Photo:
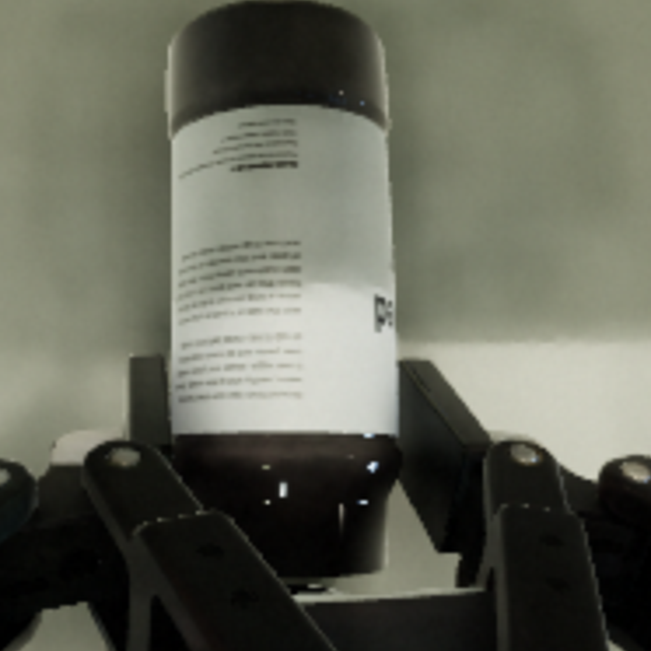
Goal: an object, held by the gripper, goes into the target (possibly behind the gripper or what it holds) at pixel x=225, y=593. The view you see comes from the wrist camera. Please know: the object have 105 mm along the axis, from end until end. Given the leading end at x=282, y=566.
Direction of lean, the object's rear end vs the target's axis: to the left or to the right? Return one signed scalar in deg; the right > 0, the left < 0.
1
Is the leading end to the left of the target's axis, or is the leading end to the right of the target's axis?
right
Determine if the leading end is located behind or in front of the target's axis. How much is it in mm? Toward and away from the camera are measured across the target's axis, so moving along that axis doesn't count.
Unclear from this view: somewhere between 18.0 mm in front and 6.0 mm behind. A closer look or another angle would help.
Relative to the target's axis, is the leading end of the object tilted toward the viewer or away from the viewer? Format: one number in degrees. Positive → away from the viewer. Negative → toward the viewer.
1
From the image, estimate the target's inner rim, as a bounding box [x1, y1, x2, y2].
[118, 582, 333, 606]
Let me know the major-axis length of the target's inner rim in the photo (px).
215
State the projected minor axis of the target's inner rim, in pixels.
25
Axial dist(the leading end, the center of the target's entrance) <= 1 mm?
no
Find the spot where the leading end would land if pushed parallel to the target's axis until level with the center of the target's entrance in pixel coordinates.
x=282, y=591
